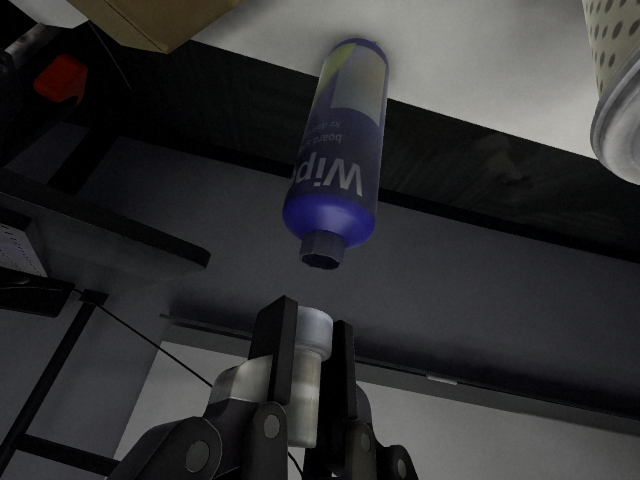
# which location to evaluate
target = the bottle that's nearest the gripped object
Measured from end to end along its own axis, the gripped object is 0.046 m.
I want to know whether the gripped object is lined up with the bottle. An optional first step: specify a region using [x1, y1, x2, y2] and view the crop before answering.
[90, 180, 380, 470]
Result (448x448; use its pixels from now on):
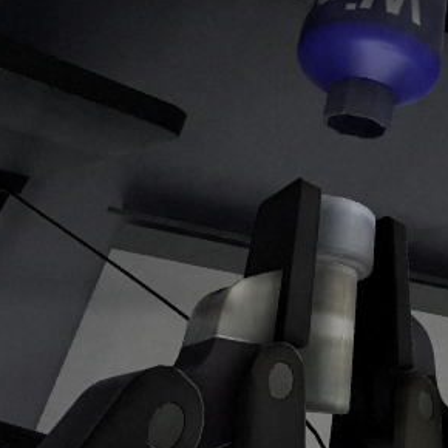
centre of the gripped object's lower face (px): (327, 216)
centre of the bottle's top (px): (355, 126)
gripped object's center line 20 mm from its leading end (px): (319, 288)
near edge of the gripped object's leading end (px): (330, 194)
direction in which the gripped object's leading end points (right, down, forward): [0.06, -0.75, 0.65]
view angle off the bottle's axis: 70°
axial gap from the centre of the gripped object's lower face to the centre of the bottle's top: 29.1 mm
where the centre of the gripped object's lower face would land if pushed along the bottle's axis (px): (346, 127)
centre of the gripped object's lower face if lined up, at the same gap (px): (337, 217)
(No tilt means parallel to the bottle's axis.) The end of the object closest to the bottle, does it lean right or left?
It leans left.
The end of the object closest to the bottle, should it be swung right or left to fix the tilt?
It should be swung right.
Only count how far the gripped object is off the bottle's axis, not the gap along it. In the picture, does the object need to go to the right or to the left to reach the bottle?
It needs to go to the right.
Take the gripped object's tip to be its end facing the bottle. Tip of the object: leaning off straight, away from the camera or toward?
Away
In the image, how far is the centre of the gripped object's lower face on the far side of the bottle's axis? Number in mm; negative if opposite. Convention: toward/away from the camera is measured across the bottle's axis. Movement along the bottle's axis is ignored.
+2.2
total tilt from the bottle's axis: 17°
